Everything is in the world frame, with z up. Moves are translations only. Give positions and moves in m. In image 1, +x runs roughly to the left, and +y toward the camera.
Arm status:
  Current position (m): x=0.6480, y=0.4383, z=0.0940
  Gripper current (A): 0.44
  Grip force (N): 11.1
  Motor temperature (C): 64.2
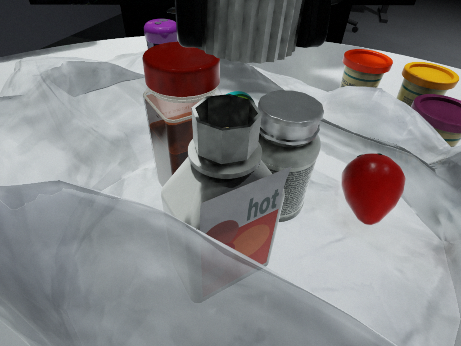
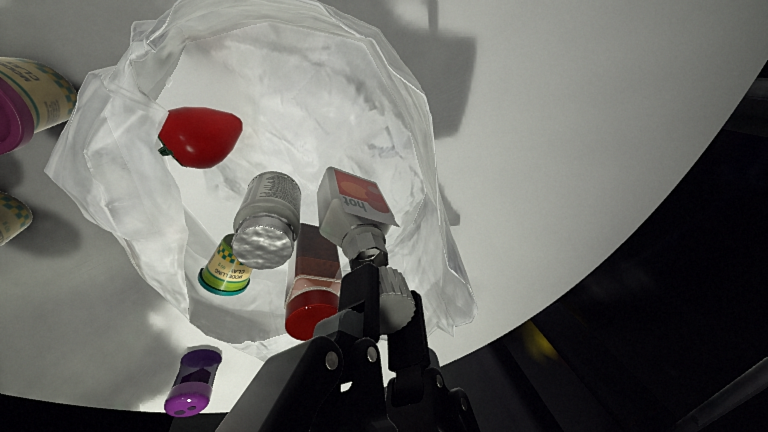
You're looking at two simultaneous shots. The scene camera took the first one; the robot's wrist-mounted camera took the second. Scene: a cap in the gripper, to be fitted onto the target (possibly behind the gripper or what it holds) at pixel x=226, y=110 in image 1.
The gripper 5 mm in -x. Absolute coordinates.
x=0.6430, y=0.4383, z=0.0940
